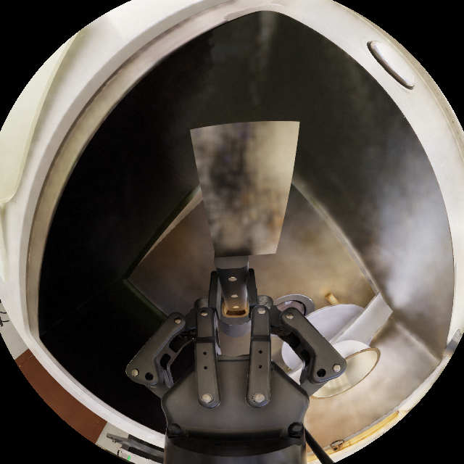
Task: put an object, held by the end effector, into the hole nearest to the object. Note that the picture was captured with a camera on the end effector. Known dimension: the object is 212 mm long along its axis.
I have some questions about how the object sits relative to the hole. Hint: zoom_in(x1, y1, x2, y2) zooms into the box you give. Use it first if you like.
zoom_in(200, 250, 300, 350)
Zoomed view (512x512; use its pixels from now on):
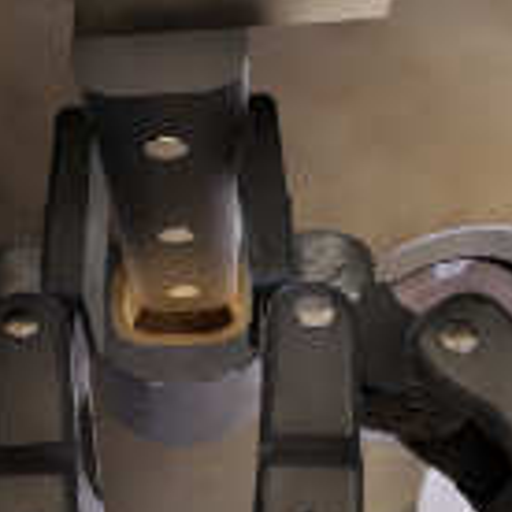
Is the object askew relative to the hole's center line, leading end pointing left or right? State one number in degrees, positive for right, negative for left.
1
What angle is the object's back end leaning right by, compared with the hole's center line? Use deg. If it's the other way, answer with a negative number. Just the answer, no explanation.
-1
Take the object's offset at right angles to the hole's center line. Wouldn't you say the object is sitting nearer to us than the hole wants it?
No
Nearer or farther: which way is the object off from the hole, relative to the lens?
Farther
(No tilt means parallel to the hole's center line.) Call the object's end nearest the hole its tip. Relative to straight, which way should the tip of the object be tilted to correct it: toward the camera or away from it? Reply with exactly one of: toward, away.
toward
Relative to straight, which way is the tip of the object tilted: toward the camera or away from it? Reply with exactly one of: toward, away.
away
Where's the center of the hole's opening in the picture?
x=180, y=296
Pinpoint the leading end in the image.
x=185, y=274
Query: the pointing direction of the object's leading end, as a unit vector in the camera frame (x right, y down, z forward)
[0.06, 0.66, 0.75]
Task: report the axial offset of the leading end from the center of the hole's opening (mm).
5 mm
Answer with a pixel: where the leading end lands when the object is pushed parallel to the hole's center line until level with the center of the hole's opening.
x=185, y=283
